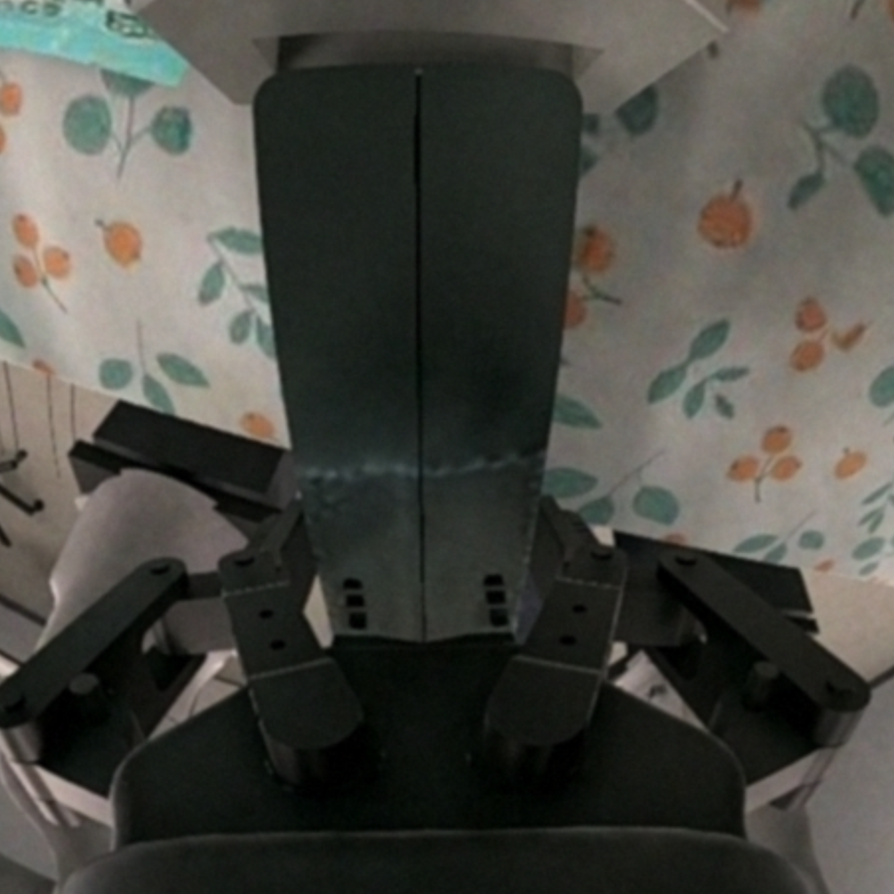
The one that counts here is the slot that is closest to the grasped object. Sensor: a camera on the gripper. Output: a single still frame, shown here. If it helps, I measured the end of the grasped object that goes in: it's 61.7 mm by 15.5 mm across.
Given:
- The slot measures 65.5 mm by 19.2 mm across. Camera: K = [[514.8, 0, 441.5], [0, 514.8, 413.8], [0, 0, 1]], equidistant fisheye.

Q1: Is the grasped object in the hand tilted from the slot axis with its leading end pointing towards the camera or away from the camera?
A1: Towards
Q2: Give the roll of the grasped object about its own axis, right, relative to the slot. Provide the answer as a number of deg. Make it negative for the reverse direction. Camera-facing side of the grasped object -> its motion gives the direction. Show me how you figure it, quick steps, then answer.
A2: Across its leading end, its midline runs from (275, 75) to (559, 74)
Matched to the slot, that would run from (275, 75) to (559, 74)
So it's rolled about 0°
Answer: 0
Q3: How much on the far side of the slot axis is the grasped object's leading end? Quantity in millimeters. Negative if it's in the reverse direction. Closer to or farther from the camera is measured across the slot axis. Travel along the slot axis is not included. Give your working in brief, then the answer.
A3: Leading end at (417, 67), slot at (428, 51)
Gap along the axis ≈ 3.7 mm
Pushed straight in, it lands at (418, 51)
Its miss has a component of 0.3 px towards the camera
Scale that way ≈ 2.0 px/mm
Offset = 0.3 / 2.0 = 0.2 mm
Answer: -0.2
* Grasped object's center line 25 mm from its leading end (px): (417, 187)
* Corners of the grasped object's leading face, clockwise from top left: (265, 72), (570, 71), (549, 77), (284, 79)
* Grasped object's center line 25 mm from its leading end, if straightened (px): (414, 186)
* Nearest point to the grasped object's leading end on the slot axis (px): (427, 67)
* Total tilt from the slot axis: 16°
